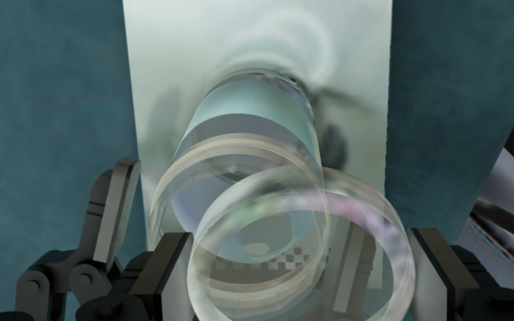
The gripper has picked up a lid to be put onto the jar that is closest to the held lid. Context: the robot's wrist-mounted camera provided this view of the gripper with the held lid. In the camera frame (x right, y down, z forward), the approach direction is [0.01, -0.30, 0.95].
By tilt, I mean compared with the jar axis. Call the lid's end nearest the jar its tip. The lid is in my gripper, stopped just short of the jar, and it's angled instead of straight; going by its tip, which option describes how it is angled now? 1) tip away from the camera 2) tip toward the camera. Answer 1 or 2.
2
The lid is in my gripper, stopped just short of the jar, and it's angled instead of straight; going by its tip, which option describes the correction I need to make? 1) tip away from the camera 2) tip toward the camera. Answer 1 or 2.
1
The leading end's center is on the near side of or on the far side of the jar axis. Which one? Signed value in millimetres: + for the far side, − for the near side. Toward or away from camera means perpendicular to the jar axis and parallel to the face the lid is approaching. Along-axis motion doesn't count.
-5.0
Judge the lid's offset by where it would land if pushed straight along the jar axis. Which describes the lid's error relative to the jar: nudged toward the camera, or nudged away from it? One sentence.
It's nudged toward the camera.
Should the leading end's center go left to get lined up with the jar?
yes
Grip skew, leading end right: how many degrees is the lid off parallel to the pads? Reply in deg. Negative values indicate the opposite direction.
0
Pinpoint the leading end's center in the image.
(300, 258)
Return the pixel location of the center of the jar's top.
(236, 244)
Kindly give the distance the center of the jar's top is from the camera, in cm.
16.6 cm
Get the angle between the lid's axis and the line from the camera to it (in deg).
39°
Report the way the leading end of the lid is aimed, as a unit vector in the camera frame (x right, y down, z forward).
[0.00, -0.39, 0.92]
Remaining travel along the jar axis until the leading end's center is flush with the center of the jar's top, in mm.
13.4 mm
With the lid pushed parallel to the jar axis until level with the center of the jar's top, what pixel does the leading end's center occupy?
(298, 231)
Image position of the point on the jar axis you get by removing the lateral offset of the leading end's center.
(232, 272)
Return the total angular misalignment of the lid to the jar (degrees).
6°
